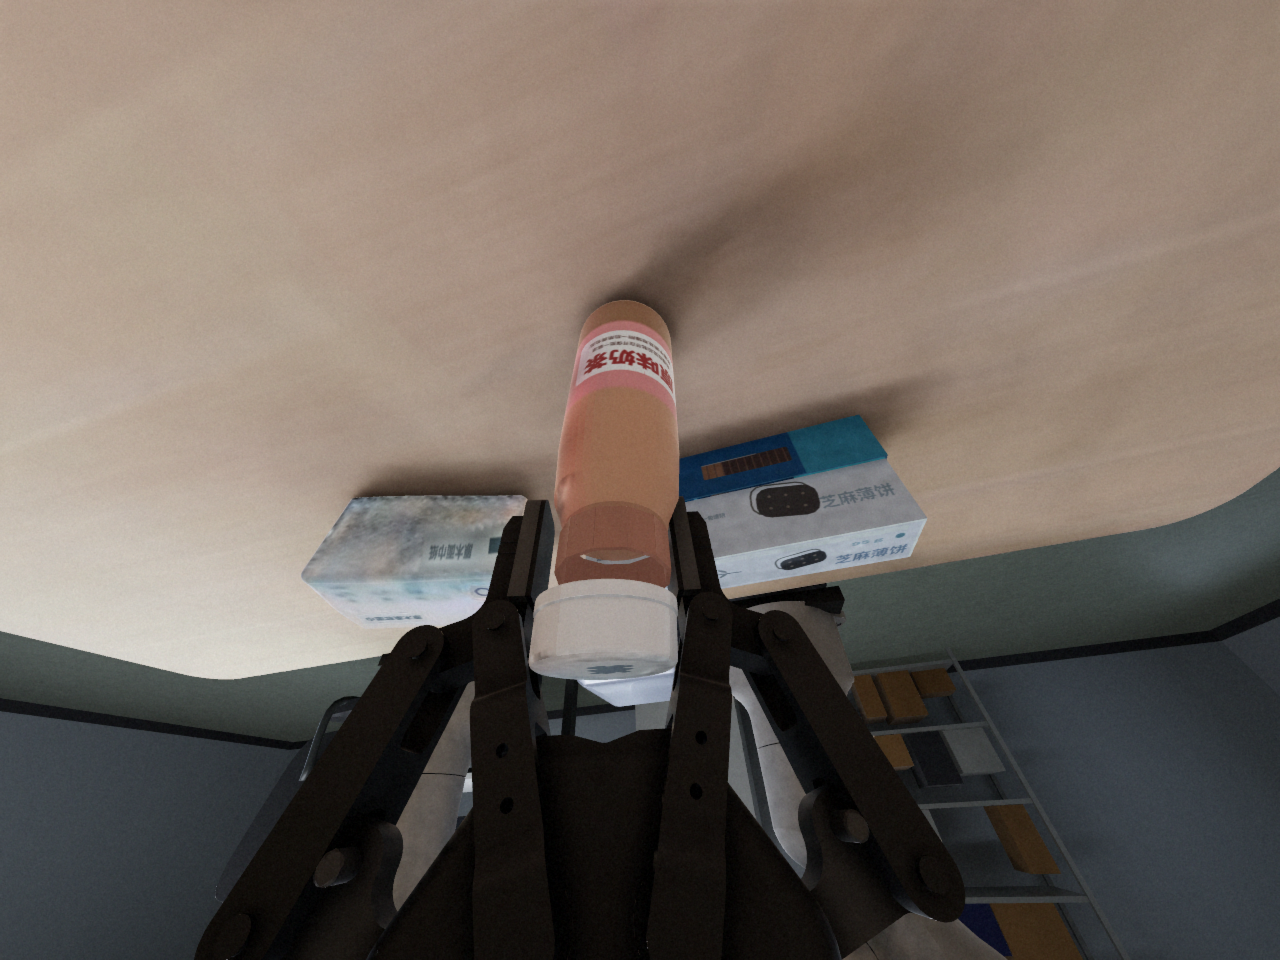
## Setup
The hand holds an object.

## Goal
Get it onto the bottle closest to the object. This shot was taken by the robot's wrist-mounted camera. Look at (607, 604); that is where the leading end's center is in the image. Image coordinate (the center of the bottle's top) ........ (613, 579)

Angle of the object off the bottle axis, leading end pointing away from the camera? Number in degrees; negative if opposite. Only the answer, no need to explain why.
-7.1
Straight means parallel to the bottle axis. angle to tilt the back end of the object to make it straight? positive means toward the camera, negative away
+7.1°
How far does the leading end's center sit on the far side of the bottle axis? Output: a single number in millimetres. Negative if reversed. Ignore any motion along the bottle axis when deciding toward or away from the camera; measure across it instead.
2.6
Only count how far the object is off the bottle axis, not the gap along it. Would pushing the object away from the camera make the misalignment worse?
Yes
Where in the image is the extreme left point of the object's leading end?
(536, 604)
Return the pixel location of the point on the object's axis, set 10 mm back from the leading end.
(606, 640)
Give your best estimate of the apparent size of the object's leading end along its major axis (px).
142
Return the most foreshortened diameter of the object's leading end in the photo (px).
45
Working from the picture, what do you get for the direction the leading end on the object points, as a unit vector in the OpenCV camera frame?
[-0.03, -0.81, 0.58]
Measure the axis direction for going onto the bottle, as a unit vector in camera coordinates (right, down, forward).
[-0.04, -0.73, 0.68]
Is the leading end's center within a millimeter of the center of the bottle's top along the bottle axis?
No
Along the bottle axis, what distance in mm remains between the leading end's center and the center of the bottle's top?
6.6 mm
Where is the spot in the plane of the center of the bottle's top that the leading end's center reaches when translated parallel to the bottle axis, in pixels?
(607, 583)
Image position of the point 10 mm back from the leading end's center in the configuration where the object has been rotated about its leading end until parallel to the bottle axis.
(606, 639)
